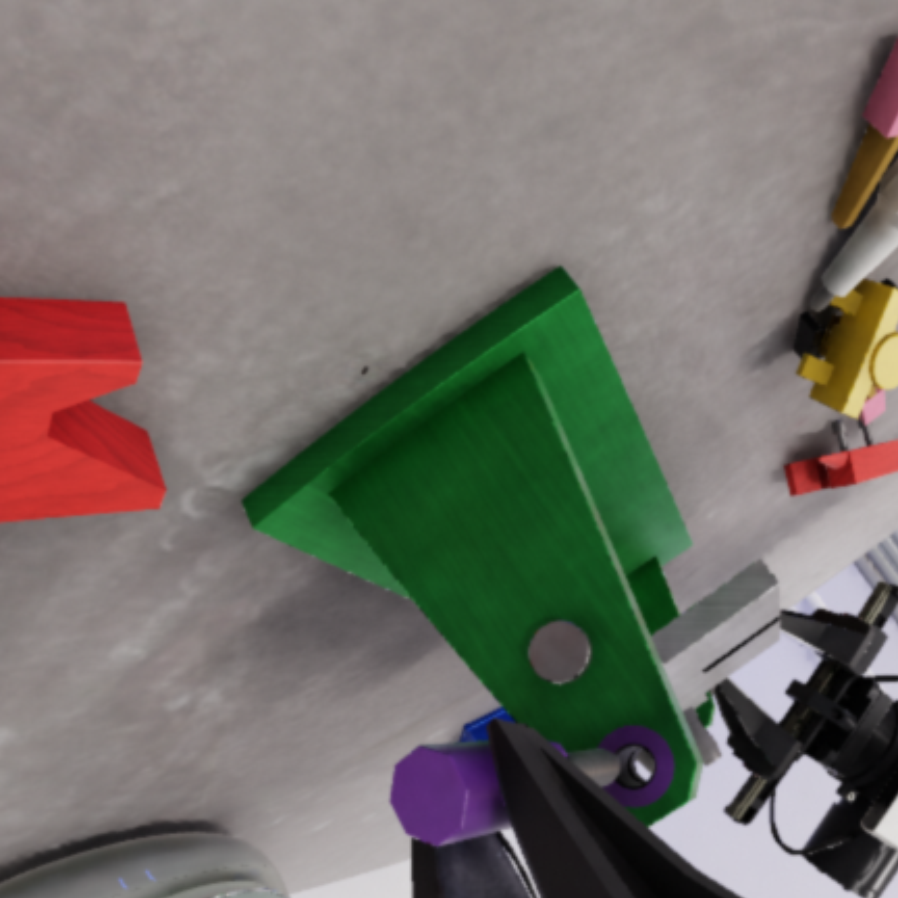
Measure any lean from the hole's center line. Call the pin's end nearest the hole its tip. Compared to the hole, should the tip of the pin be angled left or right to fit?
Left.
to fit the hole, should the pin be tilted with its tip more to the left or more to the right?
left
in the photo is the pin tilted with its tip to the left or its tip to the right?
right
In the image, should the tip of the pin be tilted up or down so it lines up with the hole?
down
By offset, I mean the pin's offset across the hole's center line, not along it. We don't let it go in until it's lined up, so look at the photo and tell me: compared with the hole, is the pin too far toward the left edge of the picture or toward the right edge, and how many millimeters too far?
Toward the left edge, 4.5 mm
